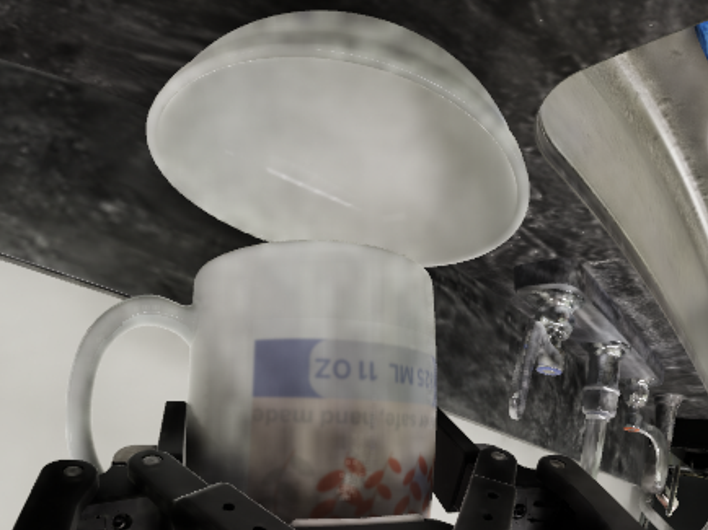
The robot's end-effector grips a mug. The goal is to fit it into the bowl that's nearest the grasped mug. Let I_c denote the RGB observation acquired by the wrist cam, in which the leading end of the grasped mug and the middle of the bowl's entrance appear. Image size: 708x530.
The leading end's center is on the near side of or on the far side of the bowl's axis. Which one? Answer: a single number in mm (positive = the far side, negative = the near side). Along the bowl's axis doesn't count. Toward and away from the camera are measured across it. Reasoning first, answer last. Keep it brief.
Leading end at (313, 285), bowl at (332, 190)
Gap along the axis ≈ 37.5 mm
Pushed straight in, it lands at (333, 192)
Its miss has a component of 1.5 px to the far side
Scale that way ≈ 1.31 px/mm
Offset = 1.5 / 1.31 = 1.1 mm
Answer: 1.1
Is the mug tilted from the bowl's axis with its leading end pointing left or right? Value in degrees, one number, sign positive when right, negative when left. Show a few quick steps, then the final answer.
Leading end at (313, 285)
50 mm back along its center line: (310, 432)
If it were straight, that would be at (277, 427)
The difference has a component of 32.6 px right
At about 3.03 px/mm, that's 32.6 / 3.03 = 10.8 mm
Its tail end leans asin(10.8 / 50) = 12° that way, so its leading end points left
Answer: -12
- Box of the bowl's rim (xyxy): [155, 60, 518, 265]
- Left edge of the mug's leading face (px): (196, 283)
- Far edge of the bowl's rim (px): (319, 255)
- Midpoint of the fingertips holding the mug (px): (300, 417)
